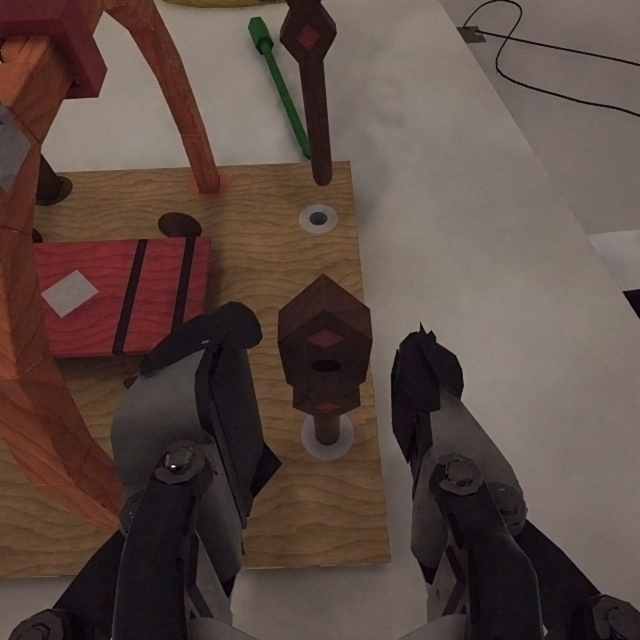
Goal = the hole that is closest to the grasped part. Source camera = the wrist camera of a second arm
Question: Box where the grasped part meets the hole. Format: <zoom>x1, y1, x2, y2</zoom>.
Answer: <zoom>240, 70, 400, 230</zoom>
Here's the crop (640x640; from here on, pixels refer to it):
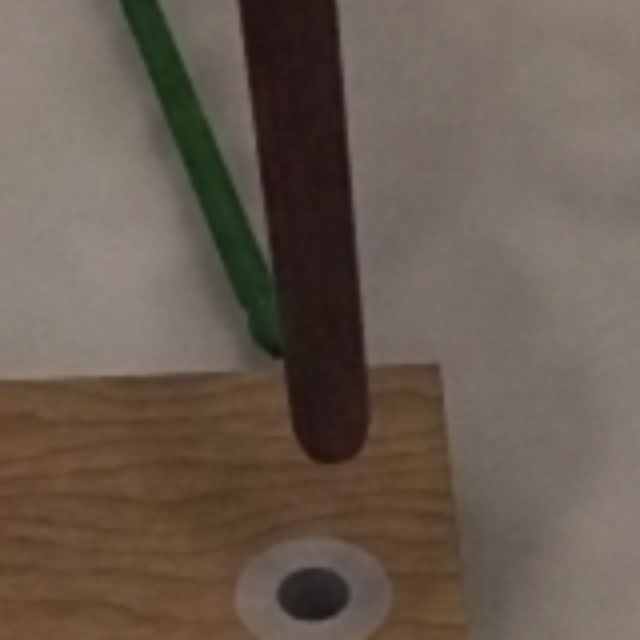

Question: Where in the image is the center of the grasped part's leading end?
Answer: (333, 445)

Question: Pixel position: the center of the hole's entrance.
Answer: (313, 594)

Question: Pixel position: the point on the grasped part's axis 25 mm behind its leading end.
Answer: (316, 280)

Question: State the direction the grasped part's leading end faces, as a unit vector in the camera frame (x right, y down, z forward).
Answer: [0.09, 0.57, 0.82]

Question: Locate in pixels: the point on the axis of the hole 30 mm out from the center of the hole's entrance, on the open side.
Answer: (308, 438)

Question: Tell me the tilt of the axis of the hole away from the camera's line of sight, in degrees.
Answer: 44.1

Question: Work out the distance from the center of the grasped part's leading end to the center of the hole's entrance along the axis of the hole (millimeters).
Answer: 28

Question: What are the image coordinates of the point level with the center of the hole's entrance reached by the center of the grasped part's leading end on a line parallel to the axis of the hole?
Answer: (336, 589)

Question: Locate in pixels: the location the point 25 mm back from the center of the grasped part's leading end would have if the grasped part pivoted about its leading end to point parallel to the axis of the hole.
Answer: (330, 289)

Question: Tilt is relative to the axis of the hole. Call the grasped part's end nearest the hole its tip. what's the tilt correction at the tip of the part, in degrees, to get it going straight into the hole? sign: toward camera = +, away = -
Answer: -4.4°

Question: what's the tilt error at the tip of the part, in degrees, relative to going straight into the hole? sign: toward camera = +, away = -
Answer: +4.4°

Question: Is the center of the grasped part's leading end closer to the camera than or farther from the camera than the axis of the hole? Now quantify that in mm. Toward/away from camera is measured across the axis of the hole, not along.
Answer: 1 mm farther

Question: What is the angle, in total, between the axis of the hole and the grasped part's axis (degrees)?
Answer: 6.0
